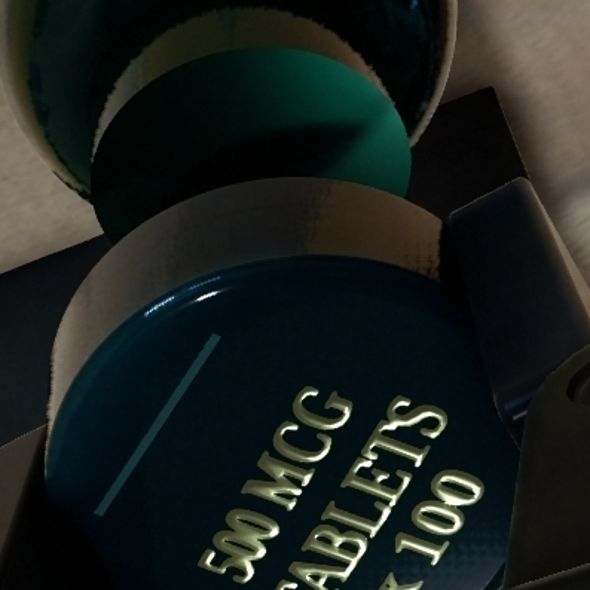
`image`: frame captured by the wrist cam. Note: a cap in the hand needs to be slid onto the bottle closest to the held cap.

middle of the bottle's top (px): (251, 180)
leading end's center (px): (285, 385)
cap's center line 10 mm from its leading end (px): (297, 456)
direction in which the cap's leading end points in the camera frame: [-0.03, -0.41, 0.91]
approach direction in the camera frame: [-0.07, -0.61, 0.79]
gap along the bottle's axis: 23.0 mm
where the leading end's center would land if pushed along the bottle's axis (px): (254, 208)
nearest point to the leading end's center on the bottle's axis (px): (281, 356)
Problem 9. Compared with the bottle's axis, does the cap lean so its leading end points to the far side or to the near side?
far side
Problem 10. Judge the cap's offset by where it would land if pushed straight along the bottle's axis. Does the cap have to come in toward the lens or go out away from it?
in
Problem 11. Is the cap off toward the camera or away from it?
away
